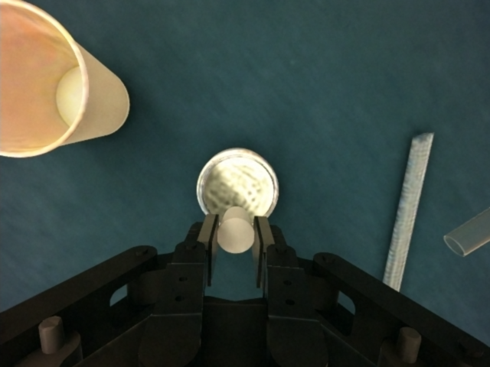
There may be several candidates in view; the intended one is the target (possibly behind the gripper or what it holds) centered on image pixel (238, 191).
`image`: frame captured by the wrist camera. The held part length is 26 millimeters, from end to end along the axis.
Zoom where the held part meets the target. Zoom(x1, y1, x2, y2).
zoom(120, 110, 310, 300)
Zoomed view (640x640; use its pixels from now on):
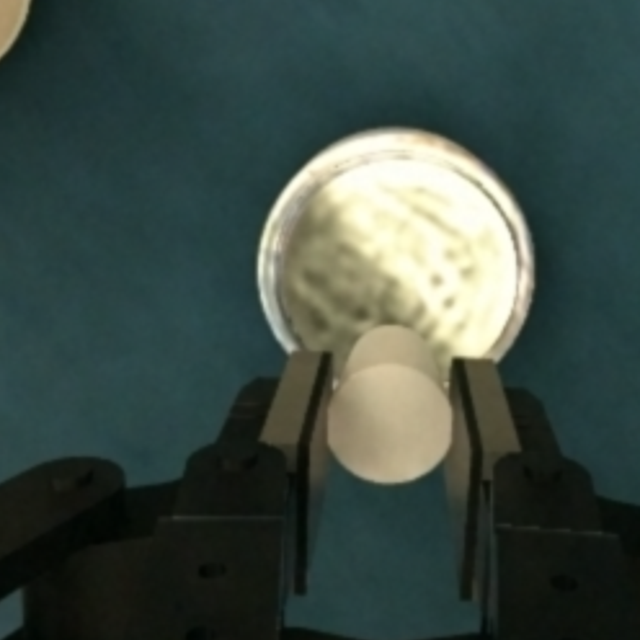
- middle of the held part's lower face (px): [391, 361]
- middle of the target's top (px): [397, 273]
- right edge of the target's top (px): [522, 272]
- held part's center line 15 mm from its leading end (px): [390, 396]
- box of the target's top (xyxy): [272, 148, 521, 392]
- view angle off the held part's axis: 23°
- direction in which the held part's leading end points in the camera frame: [-0.02, -0.28, 0.96]
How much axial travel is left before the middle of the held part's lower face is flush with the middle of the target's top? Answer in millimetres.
Hard to tell from nearly end-on: about 25 to 47 mm. A side view would settle it.
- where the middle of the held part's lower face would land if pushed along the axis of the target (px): [389, 320]
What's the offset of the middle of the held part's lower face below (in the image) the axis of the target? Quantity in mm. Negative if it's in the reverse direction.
10.6
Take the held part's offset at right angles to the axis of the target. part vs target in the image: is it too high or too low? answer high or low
low
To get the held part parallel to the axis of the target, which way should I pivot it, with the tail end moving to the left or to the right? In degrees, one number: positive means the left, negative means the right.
-1
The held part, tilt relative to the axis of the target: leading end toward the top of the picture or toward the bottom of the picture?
up
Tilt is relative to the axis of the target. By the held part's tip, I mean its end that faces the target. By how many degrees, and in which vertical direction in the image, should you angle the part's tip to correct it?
7° down
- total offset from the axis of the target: 10.7 mm
